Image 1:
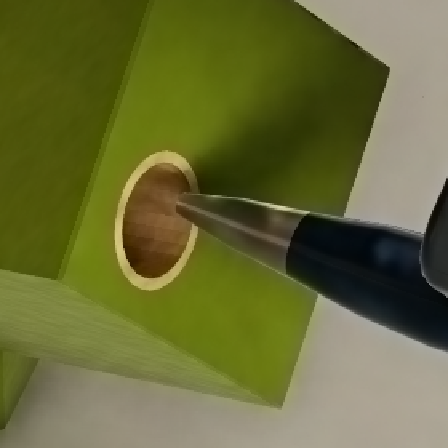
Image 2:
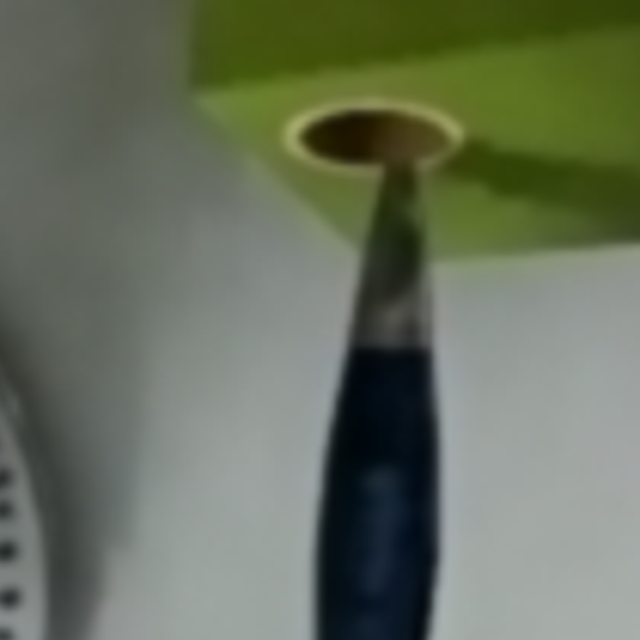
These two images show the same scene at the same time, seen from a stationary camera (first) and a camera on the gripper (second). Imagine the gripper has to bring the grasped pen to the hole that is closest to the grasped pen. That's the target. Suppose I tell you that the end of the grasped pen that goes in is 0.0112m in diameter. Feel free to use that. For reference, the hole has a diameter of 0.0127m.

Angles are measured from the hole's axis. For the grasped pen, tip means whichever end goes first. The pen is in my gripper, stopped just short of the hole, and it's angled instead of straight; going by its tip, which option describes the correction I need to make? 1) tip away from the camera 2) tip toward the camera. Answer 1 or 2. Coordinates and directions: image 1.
1
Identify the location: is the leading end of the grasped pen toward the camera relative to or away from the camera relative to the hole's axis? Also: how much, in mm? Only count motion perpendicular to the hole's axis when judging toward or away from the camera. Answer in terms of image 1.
Away, 1.0 mm
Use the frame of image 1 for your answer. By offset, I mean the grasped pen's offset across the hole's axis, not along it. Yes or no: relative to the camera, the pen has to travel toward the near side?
Yes
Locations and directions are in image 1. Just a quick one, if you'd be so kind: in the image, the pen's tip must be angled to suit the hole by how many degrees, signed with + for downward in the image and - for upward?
+8°
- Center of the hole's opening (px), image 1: [158, 220]
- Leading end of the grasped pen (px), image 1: [180, 203]
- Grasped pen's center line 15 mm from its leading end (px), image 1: [302, 245]
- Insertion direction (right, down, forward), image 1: [-0.80, -0.16, 0.59]
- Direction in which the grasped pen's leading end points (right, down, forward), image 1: [-0.87, -0.31, 0.38]
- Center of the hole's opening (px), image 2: [373, 139]
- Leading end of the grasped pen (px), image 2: [401, 160]
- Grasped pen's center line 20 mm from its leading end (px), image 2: [385, 406]
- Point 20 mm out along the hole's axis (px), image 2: [358, 379]
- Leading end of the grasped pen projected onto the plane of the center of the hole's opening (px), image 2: [403, 138]
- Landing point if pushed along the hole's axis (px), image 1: [167, 200]
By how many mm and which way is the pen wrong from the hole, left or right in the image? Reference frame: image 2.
2.5 mm right
